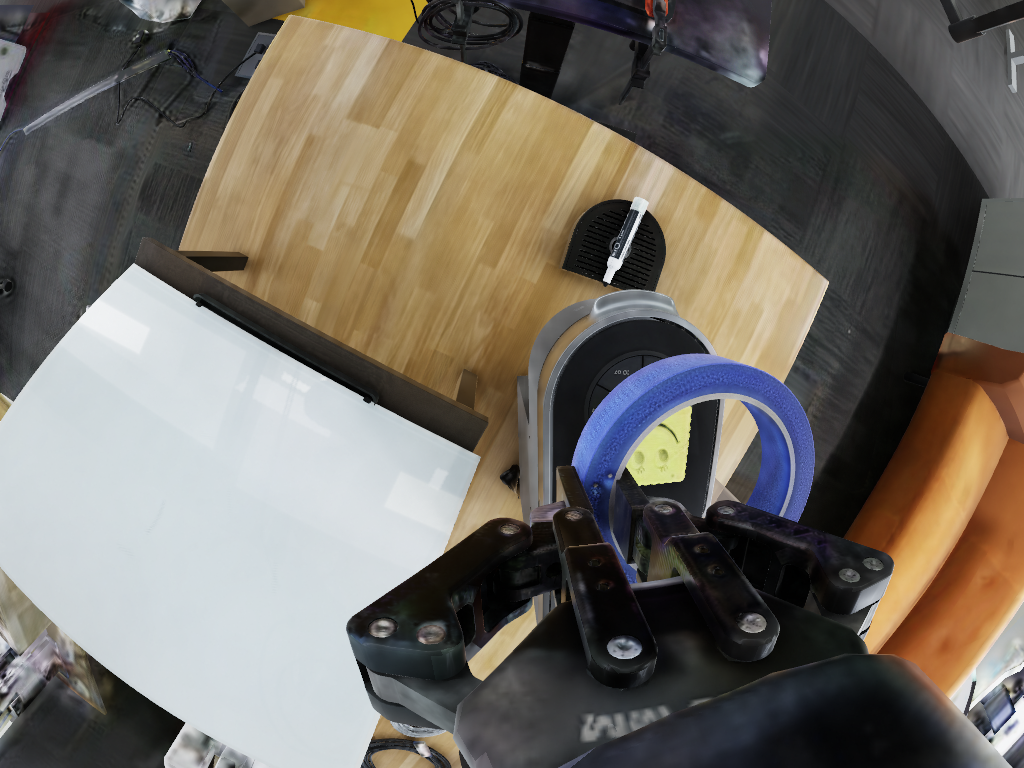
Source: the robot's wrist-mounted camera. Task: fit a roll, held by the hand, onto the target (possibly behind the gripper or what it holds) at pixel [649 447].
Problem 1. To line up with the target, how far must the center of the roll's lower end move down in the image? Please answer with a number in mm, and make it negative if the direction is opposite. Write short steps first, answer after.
Leading end at [686, 473], target at [649, 447]
Gap along the axis ≈ 68.5 mm
Pushed straight on, it lands at [638, 421]
Its miss has a component of 26.6 px up in the image
Scale that way ≈ 1.64 px/mm
Offset = 26.6 / 1.64 = 16.2 mm
=> 16.2

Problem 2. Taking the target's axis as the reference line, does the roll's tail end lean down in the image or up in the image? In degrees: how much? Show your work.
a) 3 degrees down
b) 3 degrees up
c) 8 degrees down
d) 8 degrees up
Leading end at [686, 473]
20 mm back along its center line: [705, 492]
If it were straight, that would be at [706, 494]
The difference has a component of 2.2 px up in the image
At about 2.29 px/mm, that's 2.2 / 2.29 = 1.0 mm
Its tail end leans asin(1.0 / 20) = 3° that way, so its leading end points down in the image
=> b

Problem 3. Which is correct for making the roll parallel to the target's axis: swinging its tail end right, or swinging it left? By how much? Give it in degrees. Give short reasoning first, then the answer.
Leading end at [686, 473]
20 mm back along its center line: [705, 492]
If it were straight, that would be at [706, 494]
The difference has a component of 1.1 px left
At about 2.23 px/mm, that's 1.1 / 2.23 = 0.5 mm
Its tail end leans asin(0.5 / 20) = 1° that way, so its leading end points right
=> Right, 1 degree
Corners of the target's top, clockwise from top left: [609, 408], [693, 404], [685, 482], [605, 489]
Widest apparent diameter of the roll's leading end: 236 px
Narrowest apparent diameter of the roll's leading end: 195 px
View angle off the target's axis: 30 degrees
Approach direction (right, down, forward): [-0.04, -0.25, 0.97]
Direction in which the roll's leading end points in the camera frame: [-0.02, -0.20, 0.98]
